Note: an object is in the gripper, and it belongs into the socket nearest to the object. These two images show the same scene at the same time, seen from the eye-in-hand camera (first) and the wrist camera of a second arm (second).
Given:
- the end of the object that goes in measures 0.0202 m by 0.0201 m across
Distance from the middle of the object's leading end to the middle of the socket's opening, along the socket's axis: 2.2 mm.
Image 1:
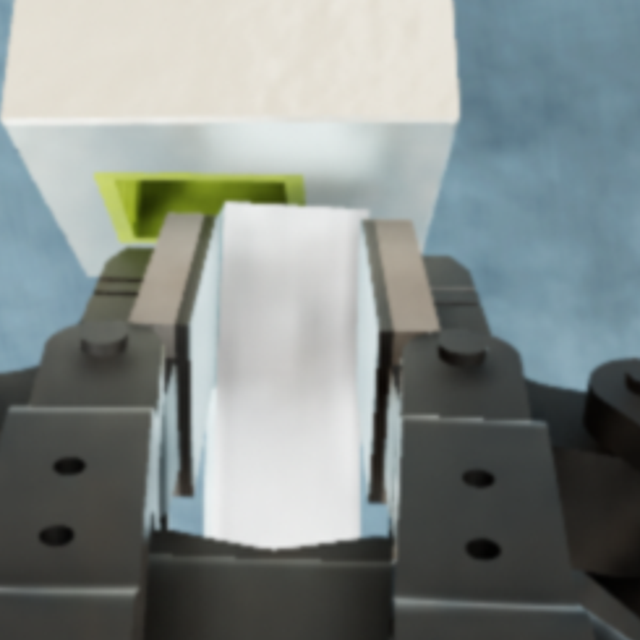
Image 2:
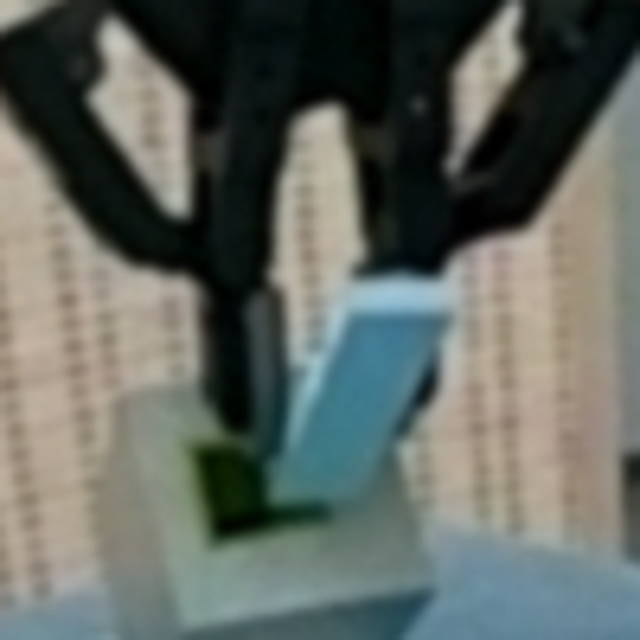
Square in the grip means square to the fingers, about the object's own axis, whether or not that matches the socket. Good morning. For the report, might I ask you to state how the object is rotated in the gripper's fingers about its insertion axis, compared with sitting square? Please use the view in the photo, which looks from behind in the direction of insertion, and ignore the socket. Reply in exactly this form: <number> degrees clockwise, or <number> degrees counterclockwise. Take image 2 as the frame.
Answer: 9 degrees clockwise
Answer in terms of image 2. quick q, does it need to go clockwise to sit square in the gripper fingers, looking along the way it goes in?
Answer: no
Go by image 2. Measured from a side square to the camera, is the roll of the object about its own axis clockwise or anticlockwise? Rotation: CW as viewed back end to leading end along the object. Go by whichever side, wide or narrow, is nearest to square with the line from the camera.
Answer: Anticlockwise
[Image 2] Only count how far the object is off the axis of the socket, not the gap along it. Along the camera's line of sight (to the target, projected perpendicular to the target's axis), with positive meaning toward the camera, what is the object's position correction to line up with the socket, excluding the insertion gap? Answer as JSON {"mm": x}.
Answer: {"mm": 8.0}
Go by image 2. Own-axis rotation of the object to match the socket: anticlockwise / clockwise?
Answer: Anticlockwise
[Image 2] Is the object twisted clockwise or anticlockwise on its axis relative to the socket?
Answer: Clockwise
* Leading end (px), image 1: [286, 221]
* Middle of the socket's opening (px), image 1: [205, 211]
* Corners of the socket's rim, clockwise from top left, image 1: [111, 180], [286, 179], [288, 238], [135, 238]
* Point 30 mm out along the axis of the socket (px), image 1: [200, 416]
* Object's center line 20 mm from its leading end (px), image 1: [286, 358]
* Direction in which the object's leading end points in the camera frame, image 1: [0.00, -0.94, 0.35]
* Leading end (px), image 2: [311, 466]
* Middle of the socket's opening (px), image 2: [257, 485]
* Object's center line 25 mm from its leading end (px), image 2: [339, 410]
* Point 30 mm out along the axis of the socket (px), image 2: [287, 420]
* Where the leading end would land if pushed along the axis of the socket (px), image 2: [309, 470]
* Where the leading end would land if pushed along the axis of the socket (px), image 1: [287, 206]
